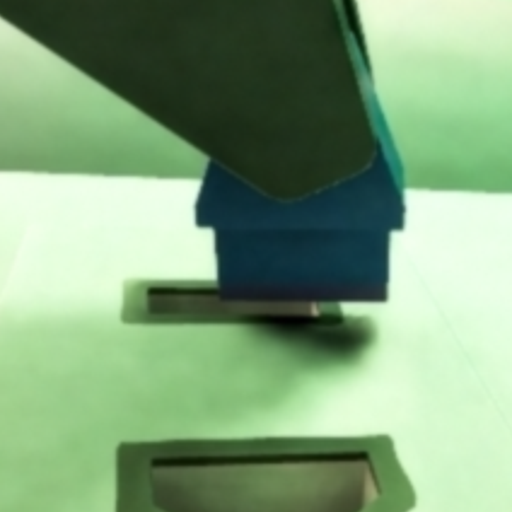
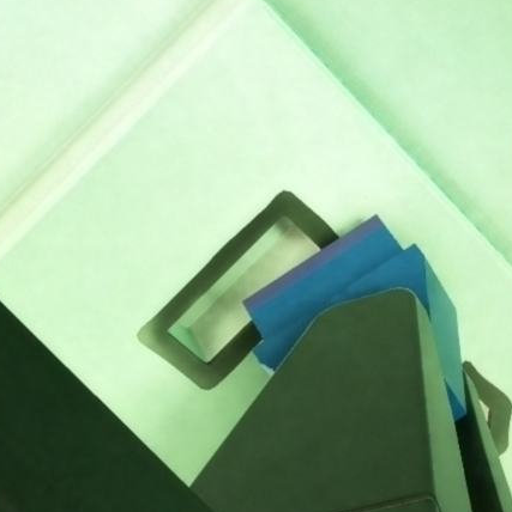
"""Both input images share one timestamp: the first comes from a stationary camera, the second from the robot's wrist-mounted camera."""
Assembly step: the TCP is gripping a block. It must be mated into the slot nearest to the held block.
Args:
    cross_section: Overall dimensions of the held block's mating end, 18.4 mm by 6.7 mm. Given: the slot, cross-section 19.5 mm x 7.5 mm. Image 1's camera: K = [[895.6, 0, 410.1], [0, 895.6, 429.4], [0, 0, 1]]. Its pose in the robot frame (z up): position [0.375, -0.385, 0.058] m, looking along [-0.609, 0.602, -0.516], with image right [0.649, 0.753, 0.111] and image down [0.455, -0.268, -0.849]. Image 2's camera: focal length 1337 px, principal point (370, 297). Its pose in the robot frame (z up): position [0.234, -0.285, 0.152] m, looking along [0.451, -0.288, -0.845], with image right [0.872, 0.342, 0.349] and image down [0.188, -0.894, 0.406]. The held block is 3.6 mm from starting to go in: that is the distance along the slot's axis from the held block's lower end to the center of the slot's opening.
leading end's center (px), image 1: (305, 285)
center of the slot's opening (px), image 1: (233, 301)
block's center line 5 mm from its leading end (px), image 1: (304, 246)
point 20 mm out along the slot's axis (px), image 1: (235, 123)
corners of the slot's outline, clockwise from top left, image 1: (146, 287), (313, 289), (322, 315), (145, 314)
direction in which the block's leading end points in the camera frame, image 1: [-0.04, 0.75, 0.66]
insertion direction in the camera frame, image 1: [-0.11, 0.85, 0.52]
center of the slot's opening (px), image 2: (245, 291)
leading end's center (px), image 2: (321, 275)
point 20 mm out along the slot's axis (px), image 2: (297, 369)
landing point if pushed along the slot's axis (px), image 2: (311, 263)
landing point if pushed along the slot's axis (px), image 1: (304, 314)
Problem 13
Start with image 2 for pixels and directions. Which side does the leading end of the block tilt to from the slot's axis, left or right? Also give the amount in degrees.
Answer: left, 1°
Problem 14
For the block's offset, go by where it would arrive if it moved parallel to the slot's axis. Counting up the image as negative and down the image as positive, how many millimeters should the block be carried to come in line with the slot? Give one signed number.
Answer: +2 mm
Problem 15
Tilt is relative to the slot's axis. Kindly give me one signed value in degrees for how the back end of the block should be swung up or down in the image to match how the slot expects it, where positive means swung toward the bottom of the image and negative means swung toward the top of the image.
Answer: -11°
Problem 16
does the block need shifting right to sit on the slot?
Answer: no
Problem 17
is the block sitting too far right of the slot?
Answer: yes
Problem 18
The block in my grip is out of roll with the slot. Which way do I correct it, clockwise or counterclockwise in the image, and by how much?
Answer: Counterclockwise, by 10°.
